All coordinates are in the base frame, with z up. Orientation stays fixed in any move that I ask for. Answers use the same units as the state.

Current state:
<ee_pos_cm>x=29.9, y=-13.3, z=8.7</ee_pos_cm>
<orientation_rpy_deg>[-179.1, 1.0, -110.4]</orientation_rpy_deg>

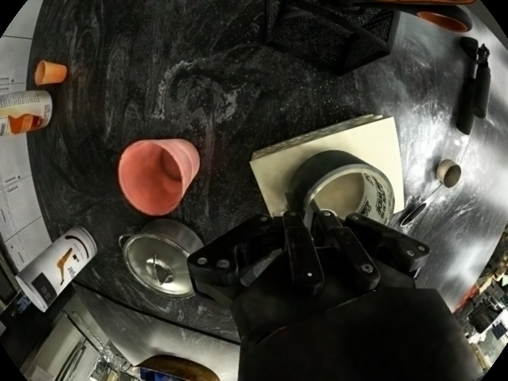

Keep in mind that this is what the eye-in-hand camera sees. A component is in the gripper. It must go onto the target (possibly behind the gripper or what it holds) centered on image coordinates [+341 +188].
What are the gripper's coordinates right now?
x=29.9, y=-13.3, z=8.7
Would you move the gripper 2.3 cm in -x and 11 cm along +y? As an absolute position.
x=27.6, y=-2.3, z=8.7
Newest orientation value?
[-179.1, 1.0, -110.4]
